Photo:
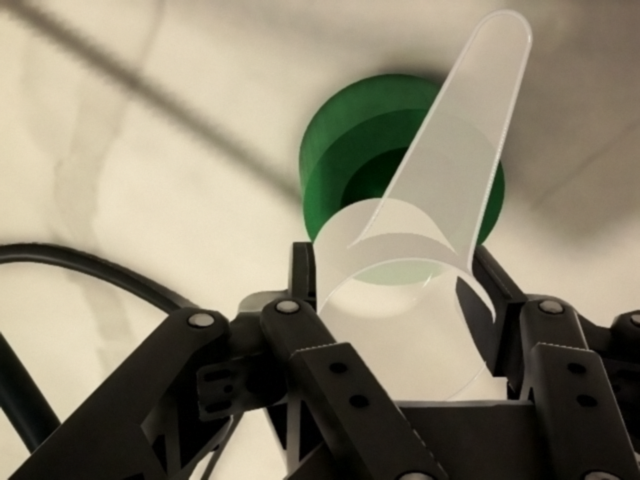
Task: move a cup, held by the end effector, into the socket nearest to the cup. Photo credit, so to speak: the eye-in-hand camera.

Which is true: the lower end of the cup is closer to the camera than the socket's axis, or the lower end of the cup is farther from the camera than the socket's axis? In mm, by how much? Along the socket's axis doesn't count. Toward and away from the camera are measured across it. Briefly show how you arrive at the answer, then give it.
Leading end at (376, 257), socket at (404, 206)
Gap along the axis ≈ 22.9 mm
Pushed straight in, it lands at (366, 221)
Its miss has a component of 1.5 px farther from the camera
Scale that way ≈ 2.32 px/mm
Offset = 1.5 / 2.32 = 0.6 mm
So: 0.6 mm farther
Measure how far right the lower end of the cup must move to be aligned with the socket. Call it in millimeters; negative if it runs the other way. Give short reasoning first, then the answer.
Leading end at (376, 257), socket at (404, 206)
Gap along the axis ≈ 22.9 mm
Pushed straight in, it lands at (366, 221)
Its miss has a component of 41.0 px left
Scale that way ≈ 2.79 px/mm
Offset = 41.0 / 2.79 = 14.7 mm
So: +14.7
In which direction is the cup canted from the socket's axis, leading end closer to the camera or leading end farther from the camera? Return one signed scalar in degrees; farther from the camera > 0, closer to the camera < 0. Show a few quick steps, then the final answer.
Leading end at (376, 257)
30 mm back along its center line: (391, 305)
If it were straight, that would be at (393, 318)
The difference has a component of 12.4 px closer to the camera
At about 2.63 px/mm, that's 12.4 / 2.63 = 4.7 mm
Its rear end leans asin(4.7 / 30) = 9° that way, so its leading end points farther from the camera
So: +9
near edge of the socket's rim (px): (387, 151)
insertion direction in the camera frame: [-0.08, -0.55, 0.83]
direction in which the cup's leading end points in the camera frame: [-0.05, -0.42, 0.91]
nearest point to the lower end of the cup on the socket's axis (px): (418, 242)
